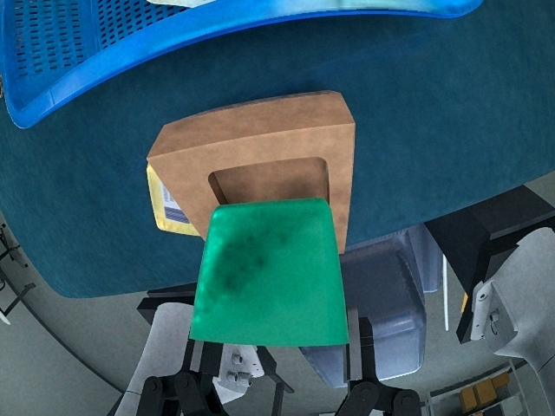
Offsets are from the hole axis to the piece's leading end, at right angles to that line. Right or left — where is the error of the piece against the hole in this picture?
Right
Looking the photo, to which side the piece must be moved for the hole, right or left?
Left
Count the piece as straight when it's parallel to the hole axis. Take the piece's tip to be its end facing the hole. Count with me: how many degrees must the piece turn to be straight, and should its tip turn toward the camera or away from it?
9.0 degrees, away from the camera.
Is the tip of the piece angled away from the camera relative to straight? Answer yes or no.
no
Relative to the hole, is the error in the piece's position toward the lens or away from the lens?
Away from the lens
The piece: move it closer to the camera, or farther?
Closer
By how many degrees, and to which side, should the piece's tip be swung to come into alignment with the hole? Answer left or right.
1.8 degrees, left
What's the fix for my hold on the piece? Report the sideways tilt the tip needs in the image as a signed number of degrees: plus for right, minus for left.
-1.8°
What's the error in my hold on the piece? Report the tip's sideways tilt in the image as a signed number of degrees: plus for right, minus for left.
1.8°
